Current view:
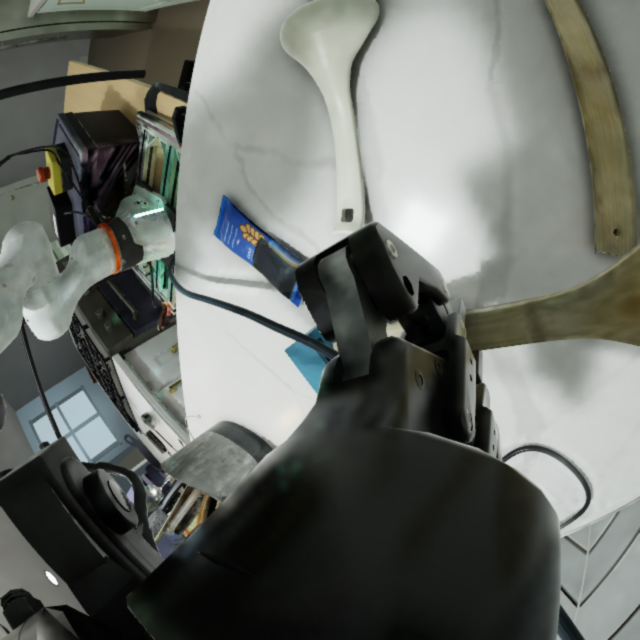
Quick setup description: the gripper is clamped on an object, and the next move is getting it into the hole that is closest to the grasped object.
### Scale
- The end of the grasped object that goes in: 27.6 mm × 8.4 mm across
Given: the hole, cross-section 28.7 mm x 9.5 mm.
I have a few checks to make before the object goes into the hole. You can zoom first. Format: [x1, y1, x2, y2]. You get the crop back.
[280, 310, 380, 410]
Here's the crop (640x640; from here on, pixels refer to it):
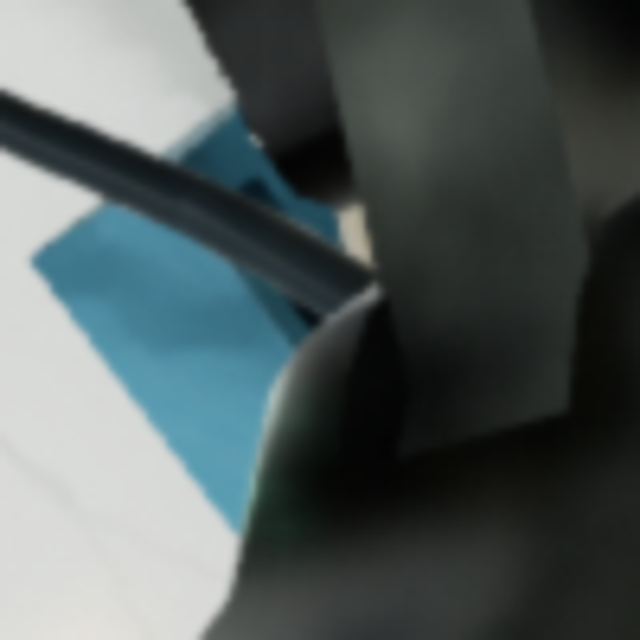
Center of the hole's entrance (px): [300, 273]
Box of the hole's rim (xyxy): [217, 172, 380, 376]
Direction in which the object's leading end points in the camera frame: [-0.53, 0.13, 0.84]
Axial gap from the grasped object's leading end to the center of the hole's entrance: 14.8 mm
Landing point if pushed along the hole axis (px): [301, 280]
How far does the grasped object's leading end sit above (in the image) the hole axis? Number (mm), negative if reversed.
-0.8
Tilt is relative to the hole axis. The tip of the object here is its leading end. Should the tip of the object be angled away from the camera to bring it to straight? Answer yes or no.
no
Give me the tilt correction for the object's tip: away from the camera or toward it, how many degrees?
Toward the camera, 12°
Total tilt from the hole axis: 17°
